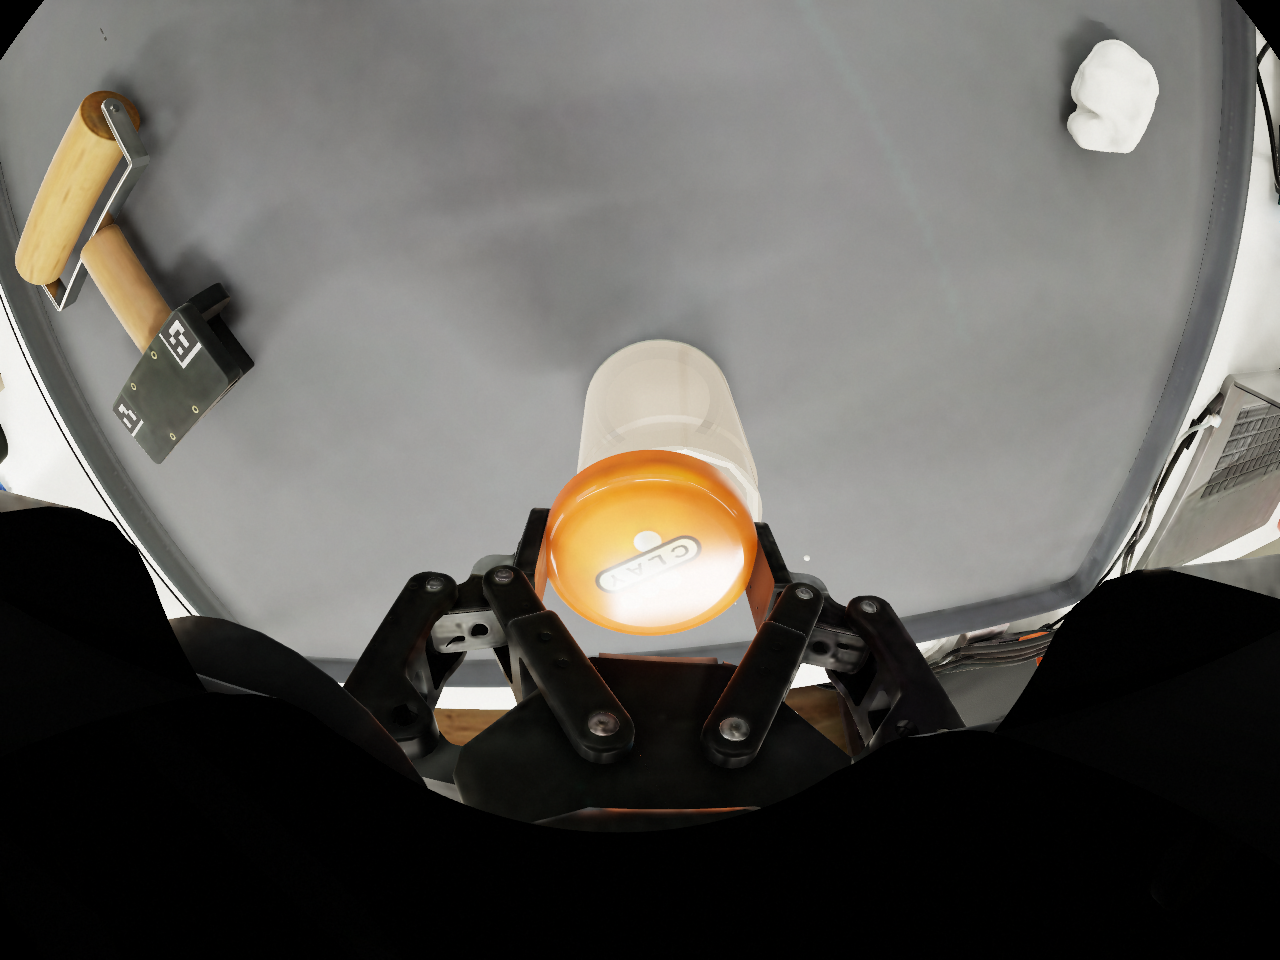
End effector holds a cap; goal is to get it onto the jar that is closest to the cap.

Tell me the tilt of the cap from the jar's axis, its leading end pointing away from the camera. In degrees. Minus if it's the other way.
8
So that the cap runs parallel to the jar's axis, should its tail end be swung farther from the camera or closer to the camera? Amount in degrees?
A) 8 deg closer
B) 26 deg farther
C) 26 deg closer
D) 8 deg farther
D
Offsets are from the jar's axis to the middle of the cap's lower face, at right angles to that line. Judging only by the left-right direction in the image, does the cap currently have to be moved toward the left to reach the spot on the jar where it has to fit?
No
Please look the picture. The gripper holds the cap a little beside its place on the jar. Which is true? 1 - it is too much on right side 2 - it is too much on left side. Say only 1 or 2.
2
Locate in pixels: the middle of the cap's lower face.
(649, 540)
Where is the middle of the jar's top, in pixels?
(671, 523)
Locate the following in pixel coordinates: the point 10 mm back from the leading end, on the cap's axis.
(650, 558)
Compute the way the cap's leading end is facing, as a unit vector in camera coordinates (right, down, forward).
[-0.01, -0.51, 0.86]
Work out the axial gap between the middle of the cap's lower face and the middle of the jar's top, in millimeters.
7
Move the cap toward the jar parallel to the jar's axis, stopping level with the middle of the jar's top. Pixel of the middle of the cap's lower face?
(649, 525)
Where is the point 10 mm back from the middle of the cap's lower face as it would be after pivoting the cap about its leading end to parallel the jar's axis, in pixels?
(651, 561)
